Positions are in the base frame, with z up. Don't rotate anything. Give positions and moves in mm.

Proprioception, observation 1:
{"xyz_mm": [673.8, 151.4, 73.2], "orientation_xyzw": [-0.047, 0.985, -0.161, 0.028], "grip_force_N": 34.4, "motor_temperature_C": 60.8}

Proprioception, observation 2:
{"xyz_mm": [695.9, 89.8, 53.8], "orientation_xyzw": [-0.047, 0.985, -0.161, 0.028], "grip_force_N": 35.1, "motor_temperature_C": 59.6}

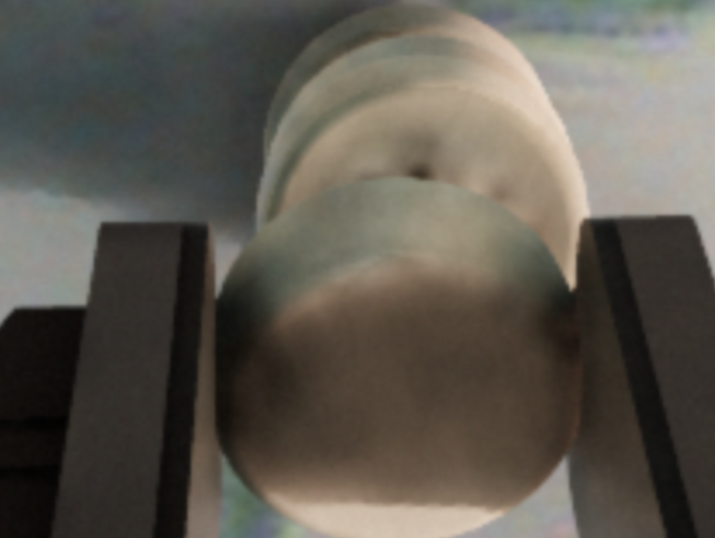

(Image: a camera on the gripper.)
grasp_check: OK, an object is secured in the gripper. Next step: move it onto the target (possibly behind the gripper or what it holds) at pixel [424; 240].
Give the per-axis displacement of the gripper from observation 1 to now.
[22.1, -61.6, -19.4]
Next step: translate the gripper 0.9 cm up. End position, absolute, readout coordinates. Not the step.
[695.9, 89.8, 62.8]
